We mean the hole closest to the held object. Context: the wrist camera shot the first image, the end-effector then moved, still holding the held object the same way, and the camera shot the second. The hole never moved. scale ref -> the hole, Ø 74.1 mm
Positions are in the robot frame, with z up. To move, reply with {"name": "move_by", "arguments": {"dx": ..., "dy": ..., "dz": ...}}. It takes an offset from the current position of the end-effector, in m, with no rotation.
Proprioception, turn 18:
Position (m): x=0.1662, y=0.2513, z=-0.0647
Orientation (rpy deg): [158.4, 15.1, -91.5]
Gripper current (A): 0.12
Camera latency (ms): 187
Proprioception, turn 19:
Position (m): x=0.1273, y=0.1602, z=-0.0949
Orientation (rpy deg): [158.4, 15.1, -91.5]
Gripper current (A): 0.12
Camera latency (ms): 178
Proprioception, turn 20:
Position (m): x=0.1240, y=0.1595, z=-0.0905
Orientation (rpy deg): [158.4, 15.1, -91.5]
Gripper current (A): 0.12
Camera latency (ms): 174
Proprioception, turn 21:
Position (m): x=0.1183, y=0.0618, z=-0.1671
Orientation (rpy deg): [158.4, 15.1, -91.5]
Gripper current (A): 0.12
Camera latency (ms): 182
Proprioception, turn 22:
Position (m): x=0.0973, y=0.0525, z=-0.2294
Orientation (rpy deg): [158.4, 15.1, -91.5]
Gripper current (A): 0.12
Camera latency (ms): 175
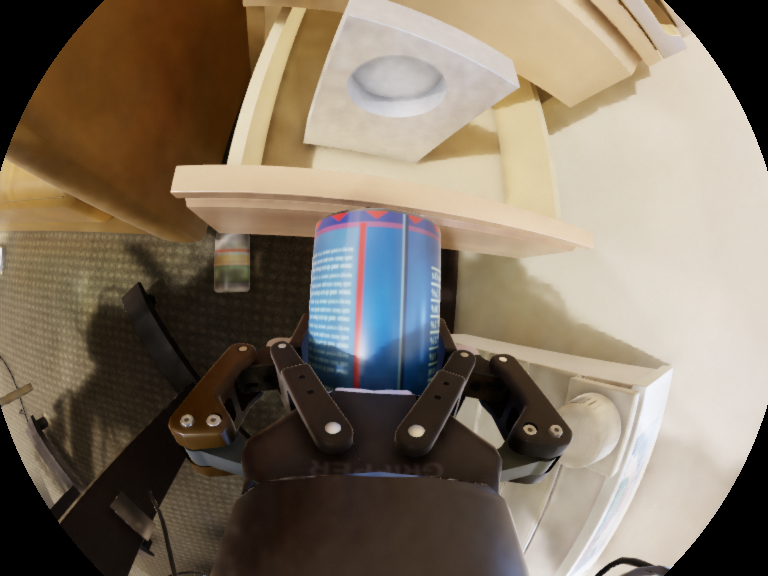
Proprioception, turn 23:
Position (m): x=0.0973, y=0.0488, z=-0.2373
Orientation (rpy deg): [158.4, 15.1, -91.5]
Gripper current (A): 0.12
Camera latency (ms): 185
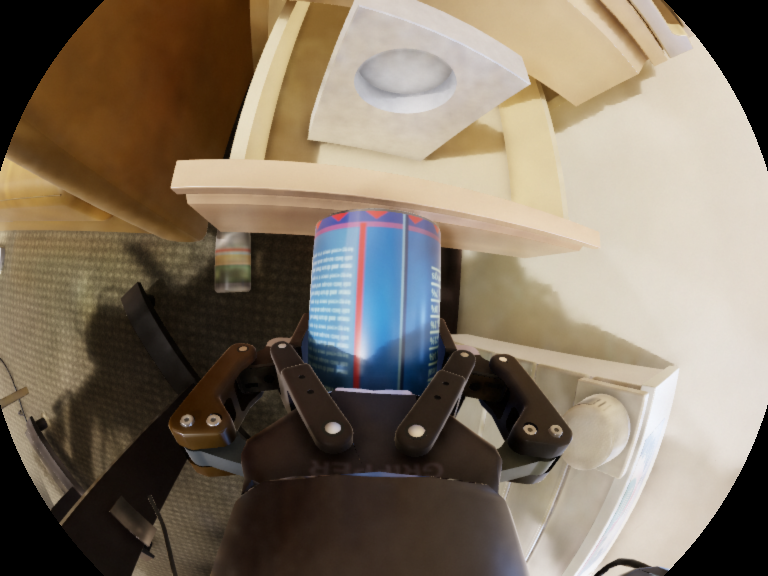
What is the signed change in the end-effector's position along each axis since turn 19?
x=-0.0300, y=-0.1114, z=-0.1424

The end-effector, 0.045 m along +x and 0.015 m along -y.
{"name": "move_by", "arguments": {"dx": 0.0450, "dy": -0.0150, "dz": 0.0000}}
